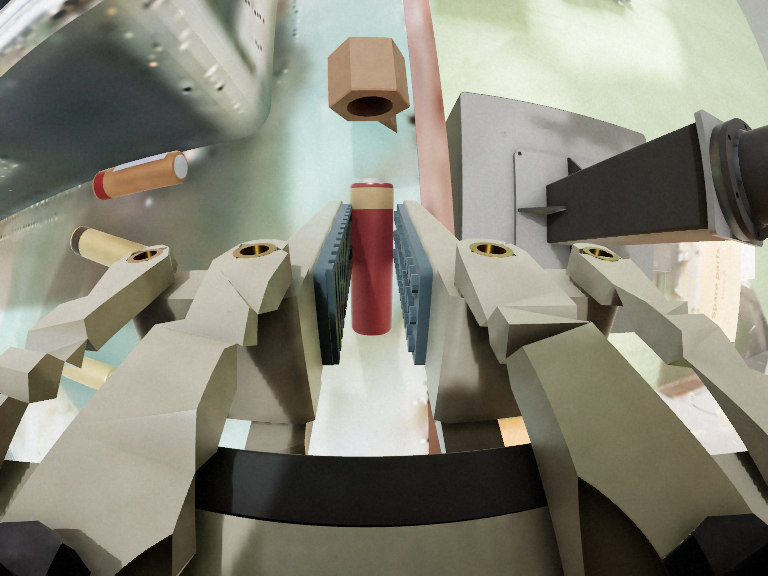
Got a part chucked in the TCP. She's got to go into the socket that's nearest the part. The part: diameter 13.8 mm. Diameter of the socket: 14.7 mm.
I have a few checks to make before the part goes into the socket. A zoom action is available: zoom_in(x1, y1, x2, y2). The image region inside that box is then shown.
zoom_in(230, 30, 550, 350)
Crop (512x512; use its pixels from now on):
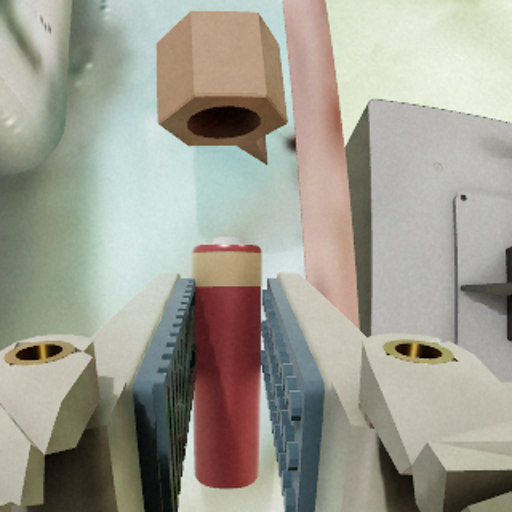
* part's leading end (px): (226, 238)
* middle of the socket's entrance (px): (223, 123)
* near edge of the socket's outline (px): (222, 106)
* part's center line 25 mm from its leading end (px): (226, 362)
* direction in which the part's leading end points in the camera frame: [0.00, -0.97, -0.24]
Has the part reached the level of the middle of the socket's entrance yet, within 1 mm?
no
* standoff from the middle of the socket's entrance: 24 mm
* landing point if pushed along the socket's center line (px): (219, 131)
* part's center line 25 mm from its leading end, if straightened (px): (235, 363)
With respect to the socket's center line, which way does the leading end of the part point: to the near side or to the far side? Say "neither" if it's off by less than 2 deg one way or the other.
near side
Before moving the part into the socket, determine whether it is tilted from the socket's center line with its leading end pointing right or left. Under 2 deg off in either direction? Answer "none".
right
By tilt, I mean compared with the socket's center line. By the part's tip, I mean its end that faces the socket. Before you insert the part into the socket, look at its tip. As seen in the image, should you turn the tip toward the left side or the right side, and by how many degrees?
The left side, 4.0 degrees
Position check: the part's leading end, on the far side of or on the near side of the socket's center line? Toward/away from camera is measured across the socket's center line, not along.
far side
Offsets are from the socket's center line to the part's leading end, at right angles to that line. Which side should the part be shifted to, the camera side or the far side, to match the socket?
The camera side, 4 mm.
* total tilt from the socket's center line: 10.7 deg
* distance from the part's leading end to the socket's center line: 4 mm
